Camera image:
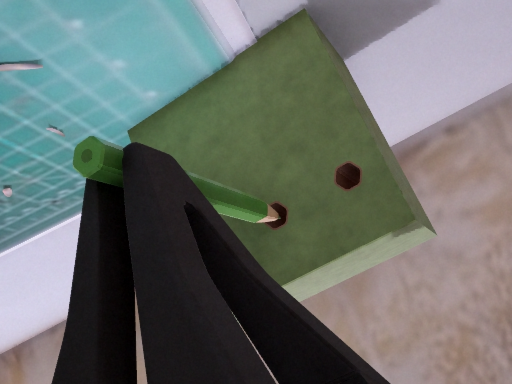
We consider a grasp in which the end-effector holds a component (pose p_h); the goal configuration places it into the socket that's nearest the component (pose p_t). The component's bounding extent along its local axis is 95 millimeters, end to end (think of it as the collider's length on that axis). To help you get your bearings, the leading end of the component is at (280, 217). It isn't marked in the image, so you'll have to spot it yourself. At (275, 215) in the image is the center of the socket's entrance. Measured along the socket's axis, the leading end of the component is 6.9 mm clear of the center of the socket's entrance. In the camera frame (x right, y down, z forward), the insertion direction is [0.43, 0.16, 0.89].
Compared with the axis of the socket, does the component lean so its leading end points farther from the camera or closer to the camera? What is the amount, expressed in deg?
Farther, 0.6°
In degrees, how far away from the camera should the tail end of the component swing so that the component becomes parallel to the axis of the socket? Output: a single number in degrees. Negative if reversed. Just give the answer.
0.6
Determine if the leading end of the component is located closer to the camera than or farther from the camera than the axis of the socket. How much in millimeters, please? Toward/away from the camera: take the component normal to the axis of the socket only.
Closer, 5 mm
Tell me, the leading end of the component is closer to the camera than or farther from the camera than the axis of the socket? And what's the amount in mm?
Closer, 5 mm
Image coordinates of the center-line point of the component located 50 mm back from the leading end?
(207, 194)
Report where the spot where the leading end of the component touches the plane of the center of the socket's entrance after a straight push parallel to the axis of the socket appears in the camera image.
(287, 220)
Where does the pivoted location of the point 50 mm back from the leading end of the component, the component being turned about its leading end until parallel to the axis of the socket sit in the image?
(206, 194)
